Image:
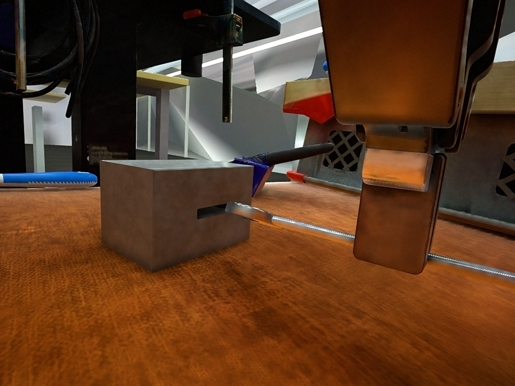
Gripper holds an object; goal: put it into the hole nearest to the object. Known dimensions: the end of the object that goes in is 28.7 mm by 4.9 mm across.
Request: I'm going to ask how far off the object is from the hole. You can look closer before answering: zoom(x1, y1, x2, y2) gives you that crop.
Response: zoom(140, 100, 410, 370)
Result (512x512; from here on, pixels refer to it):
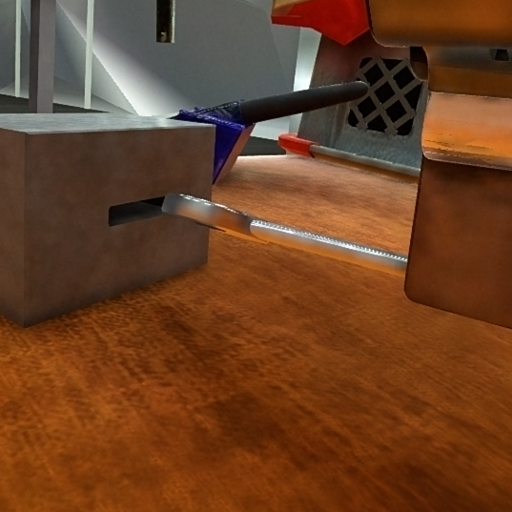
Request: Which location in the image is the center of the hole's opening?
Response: [147, 209]
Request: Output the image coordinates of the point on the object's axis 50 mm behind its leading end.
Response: [352, 252]
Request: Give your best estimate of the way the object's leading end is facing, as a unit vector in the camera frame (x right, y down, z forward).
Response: [-0.79, -0.16, 0.59]
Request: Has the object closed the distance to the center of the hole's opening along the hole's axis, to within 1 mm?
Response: No
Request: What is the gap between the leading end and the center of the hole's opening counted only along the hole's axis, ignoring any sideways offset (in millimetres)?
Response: 14 mm
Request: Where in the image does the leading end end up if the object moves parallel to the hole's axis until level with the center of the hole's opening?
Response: [141, 199]
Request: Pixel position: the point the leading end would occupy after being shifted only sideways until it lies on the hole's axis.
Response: [184, 218]
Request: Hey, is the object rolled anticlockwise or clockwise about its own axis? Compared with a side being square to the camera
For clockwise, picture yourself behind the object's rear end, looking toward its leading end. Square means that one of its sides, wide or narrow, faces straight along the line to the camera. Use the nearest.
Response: Clockwise
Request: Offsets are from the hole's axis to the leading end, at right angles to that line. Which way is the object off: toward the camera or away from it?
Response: Toward the camera, 3 mm.
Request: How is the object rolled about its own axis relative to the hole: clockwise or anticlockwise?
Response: Clockwise
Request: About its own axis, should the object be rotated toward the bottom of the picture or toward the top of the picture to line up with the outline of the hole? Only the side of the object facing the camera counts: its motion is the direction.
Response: Down
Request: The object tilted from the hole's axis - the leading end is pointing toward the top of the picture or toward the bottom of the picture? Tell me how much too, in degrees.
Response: 0°
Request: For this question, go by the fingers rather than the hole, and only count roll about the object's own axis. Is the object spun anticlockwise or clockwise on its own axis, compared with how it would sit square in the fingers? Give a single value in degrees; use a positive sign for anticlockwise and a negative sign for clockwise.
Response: -21
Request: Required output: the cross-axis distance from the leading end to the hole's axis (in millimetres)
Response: 4 mm
